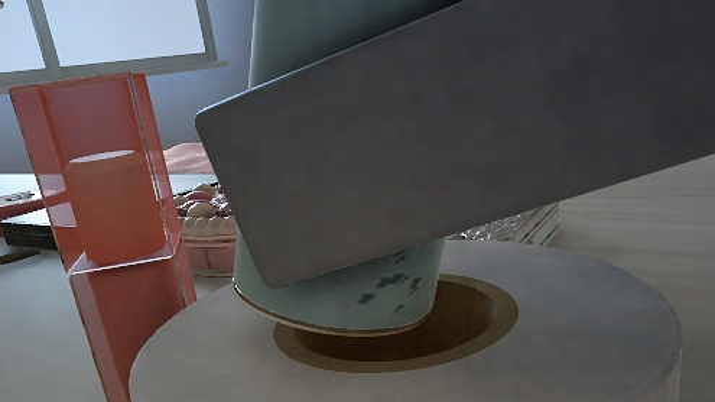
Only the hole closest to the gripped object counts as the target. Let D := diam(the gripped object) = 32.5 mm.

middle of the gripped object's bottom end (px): (332, 296)
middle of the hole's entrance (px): (393, 314)
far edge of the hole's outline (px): (385, 281)
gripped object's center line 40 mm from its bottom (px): (370, 32)
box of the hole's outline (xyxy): [294, 279, 496, 361]
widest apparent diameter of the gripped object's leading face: 201 px
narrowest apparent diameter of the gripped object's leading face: 72 px
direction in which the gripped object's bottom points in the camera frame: [-0.15, 0.92, 0.37]
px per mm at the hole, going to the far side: 2.4
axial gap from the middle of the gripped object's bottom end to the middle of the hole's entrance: 4.2 mm
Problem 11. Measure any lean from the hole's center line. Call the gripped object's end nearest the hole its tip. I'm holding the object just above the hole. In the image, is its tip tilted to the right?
No
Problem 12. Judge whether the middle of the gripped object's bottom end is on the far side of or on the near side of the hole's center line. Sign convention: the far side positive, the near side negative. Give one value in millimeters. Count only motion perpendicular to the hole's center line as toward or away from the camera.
0.8
